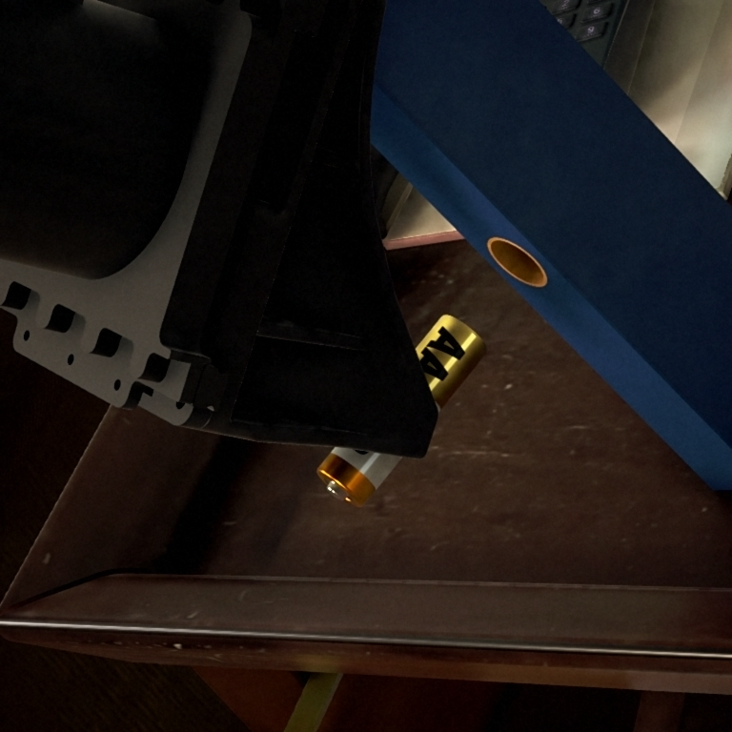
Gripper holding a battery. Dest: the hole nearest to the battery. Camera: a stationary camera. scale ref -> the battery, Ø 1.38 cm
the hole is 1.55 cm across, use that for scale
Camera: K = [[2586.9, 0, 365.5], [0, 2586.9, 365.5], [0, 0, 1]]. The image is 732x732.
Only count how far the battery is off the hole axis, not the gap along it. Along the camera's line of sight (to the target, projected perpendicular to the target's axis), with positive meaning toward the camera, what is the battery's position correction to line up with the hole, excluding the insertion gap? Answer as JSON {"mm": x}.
{"mm": -3}
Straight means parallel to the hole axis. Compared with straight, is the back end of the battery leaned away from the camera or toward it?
Away from the camera
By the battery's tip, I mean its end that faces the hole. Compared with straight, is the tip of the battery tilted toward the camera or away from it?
The tip is tilted 7° toward the camera.
